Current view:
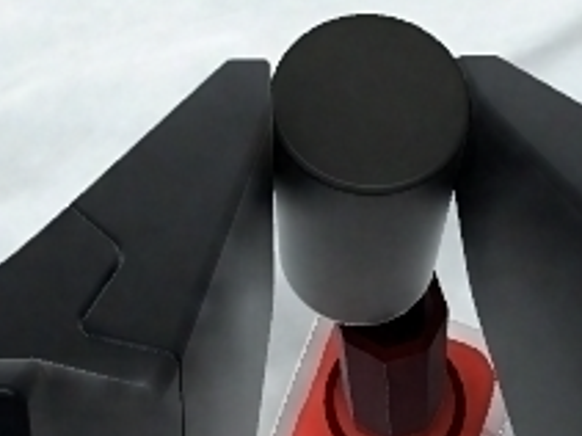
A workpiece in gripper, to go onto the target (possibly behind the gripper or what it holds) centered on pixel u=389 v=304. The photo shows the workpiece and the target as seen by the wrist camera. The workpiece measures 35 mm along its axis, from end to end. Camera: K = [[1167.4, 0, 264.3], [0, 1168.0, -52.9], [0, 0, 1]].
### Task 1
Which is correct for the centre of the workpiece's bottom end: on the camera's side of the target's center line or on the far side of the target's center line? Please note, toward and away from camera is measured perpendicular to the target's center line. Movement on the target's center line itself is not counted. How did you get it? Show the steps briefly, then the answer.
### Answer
Bottom at (357, 247), target at (389, 304)
Gap along the axis ≈ 6.2 mm
Pushed straight on, it lands at (359, 271)
Its miss has a component of 34.1 px away from the camera
Scale that way ≈ 8.75 px/mm
Offset = 34.1 / 8.75 = 3.9 mm
=> Far side
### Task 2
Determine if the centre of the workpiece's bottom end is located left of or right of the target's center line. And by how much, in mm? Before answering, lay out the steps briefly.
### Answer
Bottom at (357, 247), target at (389, 304)
Gap along the axis ≈ 6.2 mm
Pushed straight on, it lands at (359, 271)
Its miss has a component of 27.5 px left
Scale that way ≈ 9.12 px/mm
Offset = 27.5 / 9.12 = 3.0 mm
=> 3.0 mm left
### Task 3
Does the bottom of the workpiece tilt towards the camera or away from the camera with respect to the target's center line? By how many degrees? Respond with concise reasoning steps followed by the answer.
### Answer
If it were straight, the workpiece would be seen about 25° from end-on
It's seen about 21° from end-on
Its upper end leans 25 - 21 = 4° towards the camera, so its bottom points away from the camera
=> 4° away
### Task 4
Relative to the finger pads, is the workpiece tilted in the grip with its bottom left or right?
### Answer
Right
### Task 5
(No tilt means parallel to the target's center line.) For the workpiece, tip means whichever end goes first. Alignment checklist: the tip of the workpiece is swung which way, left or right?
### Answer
left
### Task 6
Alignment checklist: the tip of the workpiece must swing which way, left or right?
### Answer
right
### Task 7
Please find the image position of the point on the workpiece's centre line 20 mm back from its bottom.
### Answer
(363, 170)
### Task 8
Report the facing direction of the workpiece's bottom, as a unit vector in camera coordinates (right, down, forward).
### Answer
[0.04, 0.57, 0.82]
